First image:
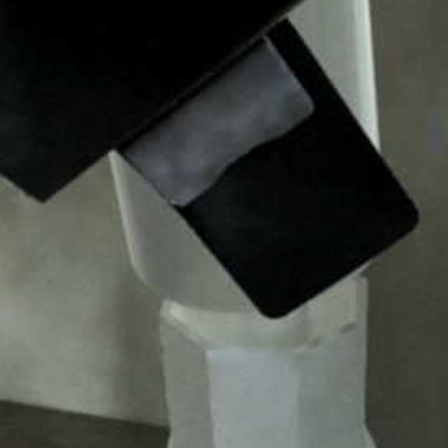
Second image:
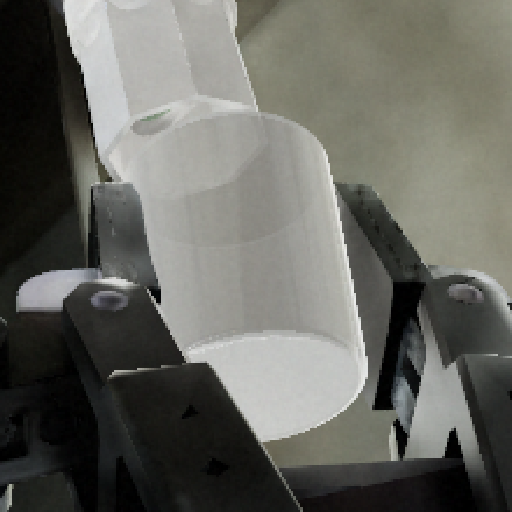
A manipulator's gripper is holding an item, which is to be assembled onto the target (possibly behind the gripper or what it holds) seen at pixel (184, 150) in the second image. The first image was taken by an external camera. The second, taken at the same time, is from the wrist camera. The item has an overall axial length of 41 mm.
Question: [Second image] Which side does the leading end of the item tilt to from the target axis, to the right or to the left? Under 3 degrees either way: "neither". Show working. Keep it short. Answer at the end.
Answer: Leading end at [226, 185]
30 mm back along its center line: [248, 333]
If it were straight, that would be at [267, 342]
The difference has a component of 15.9 px to the left
At about 6.49 px/mm, that's 15.9 / 6.49 = 2.4 mm
Its tail end leans asin(2.4 / 30) = 5° that way, so its leading end points to the right
Final answer: right

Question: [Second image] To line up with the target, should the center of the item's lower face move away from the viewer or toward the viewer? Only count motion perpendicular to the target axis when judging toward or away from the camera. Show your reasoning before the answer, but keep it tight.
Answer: The second image: leading end at [226, 185], target at [184, 150]
The first image: leading end at [252, 231], target at [262, 297]
Let g be the gap along the axis, d the offset away from the second image's camera, and s the offset to the right in the second image
s ≈ 5.4 mm
In the second image it looks 7.5 mm out along the axis: 0.82 g + 0.57 d - 0.01 s = 7.5
In the first image it looks -1.1 mm across the axis (right is positive): 0.85 d - 0.53 s = -1.1
Solving: g = 7.8 mm, d = 2.1 mm
Final answer: toward

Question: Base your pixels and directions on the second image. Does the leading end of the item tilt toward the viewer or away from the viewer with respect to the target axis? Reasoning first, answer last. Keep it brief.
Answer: Leading end at [226, 185]
30 mm back along its center line: [248, 333]
If it were straight, that would be at [267, 342]
The difference has a component of 11.1 px toward the viewer
At about 2.61 px/mm, that's 11.1 / 2.61 = 4.3 mm
Its tail end leans asin(4.3 / 30) = 8° that way, so its leading end points away from the viewer
Final answer: away
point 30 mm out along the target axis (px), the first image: [254, 97]
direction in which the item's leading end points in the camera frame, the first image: [0.26, 0.78, 0.57]
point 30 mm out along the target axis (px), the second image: [221, 301]
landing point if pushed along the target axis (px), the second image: [216, 148]
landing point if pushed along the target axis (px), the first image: [254, 278]
